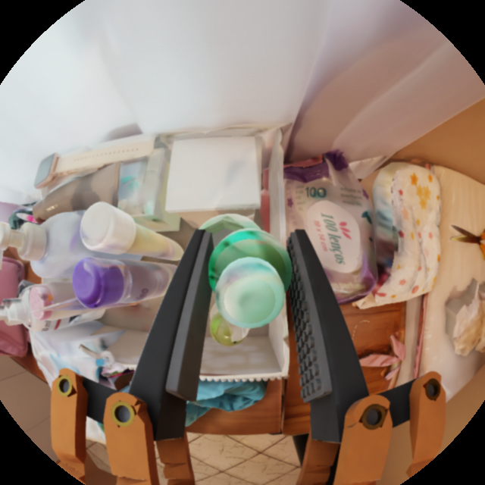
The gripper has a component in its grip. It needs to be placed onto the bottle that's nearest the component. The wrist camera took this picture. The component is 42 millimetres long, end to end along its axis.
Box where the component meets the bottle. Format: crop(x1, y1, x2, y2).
crop(190, 160, 350, 320)
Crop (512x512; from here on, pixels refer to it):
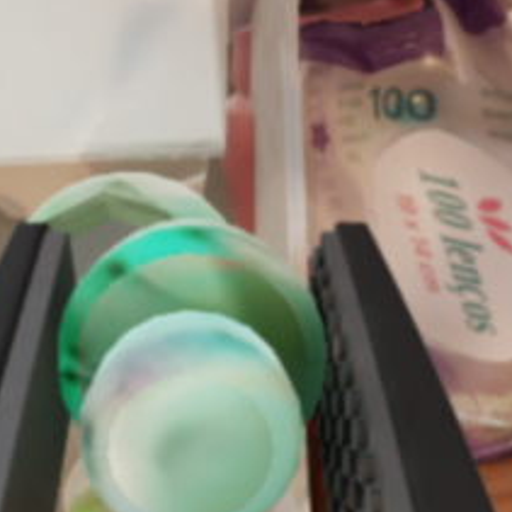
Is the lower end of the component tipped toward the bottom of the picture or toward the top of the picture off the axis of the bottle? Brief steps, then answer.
Lower end at (191, 333)
30 mm back along its center line: (191, 403)
If it were straight, that would be at (199, 323)
The difference has a component of 80.2 px toward the bottom of the picture
At about 10.05 px/mm, that's 80.2 / 10.05 = 8.0 mm
Its rear end leans asin(8.0 / 30) = 15° that way, so its lower end points toward the top of the picture
So: up
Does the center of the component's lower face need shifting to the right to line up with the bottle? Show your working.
Lower end at (191, 333), bottle at (109, 278)
Gap along the axis ≈ 5.7 mm
Pushed straight on, it lands at (190, 334)
Its miss has a component of 81.4 px to the right
Scale that way ≈ 6.45 px/mm
Offset = 81.4 / 6.45 = 12.6 mm
So: no
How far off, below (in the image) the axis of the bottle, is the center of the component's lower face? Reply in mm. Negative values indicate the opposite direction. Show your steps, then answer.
Lower end at (191, 333), bottle at (109, 278)
Gap along the axis ≈ 5.7 mm
Pushed straight on, it lands at (190, 334)
Its miss has a component of 56.3 px toward the bottom of the picture
Scale that way ≈ 6.43 px/mm
Offset = 56.3 / 6.43 = 8.8 mm
So: 8.8
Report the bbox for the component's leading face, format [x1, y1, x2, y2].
[77, 217, 305, 439]
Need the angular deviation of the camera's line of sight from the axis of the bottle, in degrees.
9
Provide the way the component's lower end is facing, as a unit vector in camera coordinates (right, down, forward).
[0.04, -0.13, 0.99]
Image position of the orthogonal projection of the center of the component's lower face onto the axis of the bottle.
(105, 273)
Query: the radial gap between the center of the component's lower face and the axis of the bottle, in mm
15.4
